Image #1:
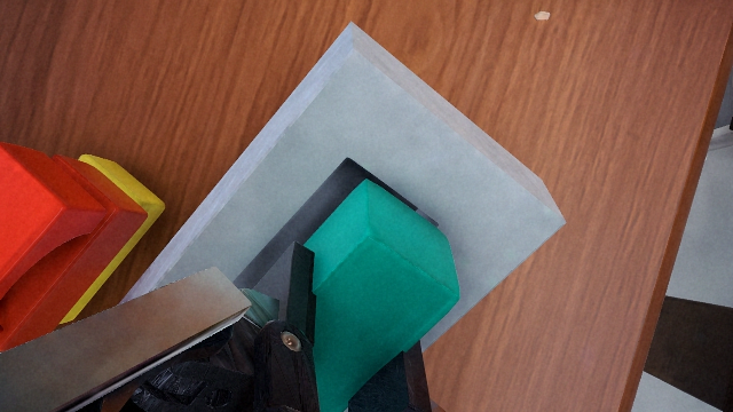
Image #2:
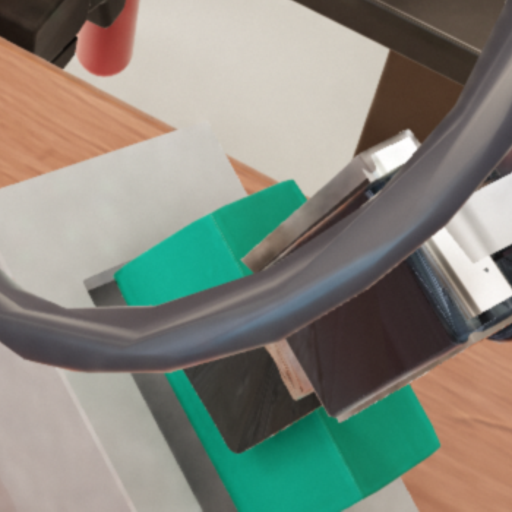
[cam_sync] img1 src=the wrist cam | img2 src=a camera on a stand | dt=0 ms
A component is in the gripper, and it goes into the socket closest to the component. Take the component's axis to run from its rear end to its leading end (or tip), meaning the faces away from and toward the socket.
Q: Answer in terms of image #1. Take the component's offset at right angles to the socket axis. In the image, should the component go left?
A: Yes

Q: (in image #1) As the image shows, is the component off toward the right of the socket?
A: Yes

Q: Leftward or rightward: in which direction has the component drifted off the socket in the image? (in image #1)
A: Rightward

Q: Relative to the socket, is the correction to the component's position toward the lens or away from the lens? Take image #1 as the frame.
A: Toward the lens

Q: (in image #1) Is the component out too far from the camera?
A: Yes

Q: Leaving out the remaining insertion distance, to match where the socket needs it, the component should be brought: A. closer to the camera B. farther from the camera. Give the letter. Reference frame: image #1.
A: A
